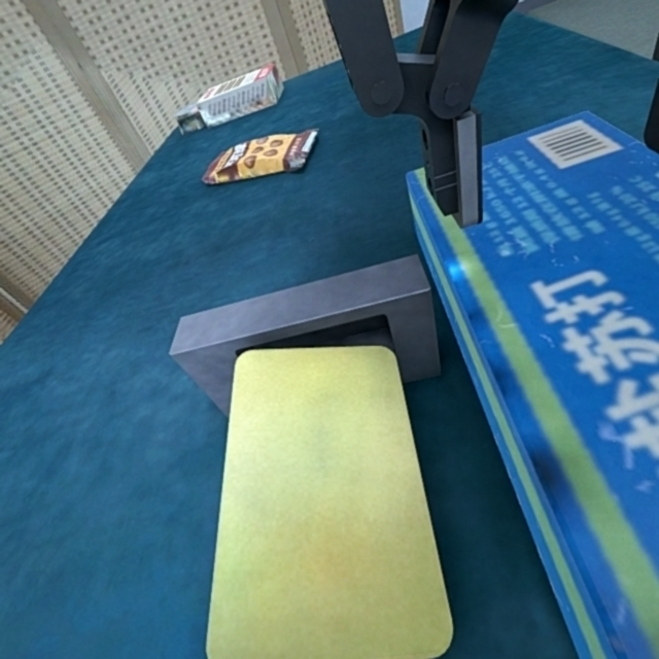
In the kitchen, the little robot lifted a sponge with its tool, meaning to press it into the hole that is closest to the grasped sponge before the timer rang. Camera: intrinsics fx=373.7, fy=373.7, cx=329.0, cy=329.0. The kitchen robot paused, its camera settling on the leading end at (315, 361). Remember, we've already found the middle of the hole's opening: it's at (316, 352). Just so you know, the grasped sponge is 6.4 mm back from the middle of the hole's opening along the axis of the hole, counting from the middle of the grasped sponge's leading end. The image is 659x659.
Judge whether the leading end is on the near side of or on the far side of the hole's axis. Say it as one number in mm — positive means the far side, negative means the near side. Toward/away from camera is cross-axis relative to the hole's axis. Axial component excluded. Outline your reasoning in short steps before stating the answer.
Leading end at (315, 361), hole at (316, 352)
Gap along the axis ≈ 6.4 mm
Pushed straight in, it lands at (315, 352)
Its miss has a component of 0.2 px to the near side
Scale that way ≈ 1.32 px/mm
Offset = 0.2 / 1.32 = 0.2 mm
Answer: -0.2
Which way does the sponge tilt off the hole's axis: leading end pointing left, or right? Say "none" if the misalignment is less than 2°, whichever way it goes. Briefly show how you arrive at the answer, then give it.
Leading end at (315, 361)
50 mm back along its center line: (321, 465)
If it were straight, that would be at (319, 459)
The difference has a component of 1.5 px right
At about 2.5 px/mm, that's 1.5 / 2.5 = 0.6 mm
Its tail end leans asin(0.6 / 50) = 1° that way, so its leading end points left
Answer: none
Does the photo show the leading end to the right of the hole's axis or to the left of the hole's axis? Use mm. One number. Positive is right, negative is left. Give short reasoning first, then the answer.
Leading end at (315, 361), hole at (316, 352)
Gap along the axis ≈ 6.4 mm
Pushed straight in, it lands at (315, 352)
Its miss has a component of 1.3 px left
Scale that way ≈ 2.0 px/mm
Offset = 1.3 / 2.0 = 0.6 mm
Answer: -0.6
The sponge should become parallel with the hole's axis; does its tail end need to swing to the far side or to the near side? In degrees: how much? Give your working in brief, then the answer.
If it were straight, the sponge would be seen about 50° from end-on
It's seen about 57° from end-on
Its tail end leans 57 - 50 = 7° to the far side, so its leading end points to the near side
Answer: Near side, 7°
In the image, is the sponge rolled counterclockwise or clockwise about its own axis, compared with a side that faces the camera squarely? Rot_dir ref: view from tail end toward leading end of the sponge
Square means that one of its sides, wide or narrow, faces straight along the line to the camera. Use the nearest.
Clockwise
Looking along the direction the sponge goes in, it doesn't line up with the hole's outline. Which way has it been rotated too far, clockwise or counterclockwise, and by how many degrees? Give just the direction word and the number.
clockwise 18
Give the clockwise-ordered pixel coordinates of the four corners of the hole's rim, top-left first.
(232, 350), (386, 312), (396, 354), (258, 385)
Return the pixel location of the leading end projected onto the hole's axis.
(317, 362)
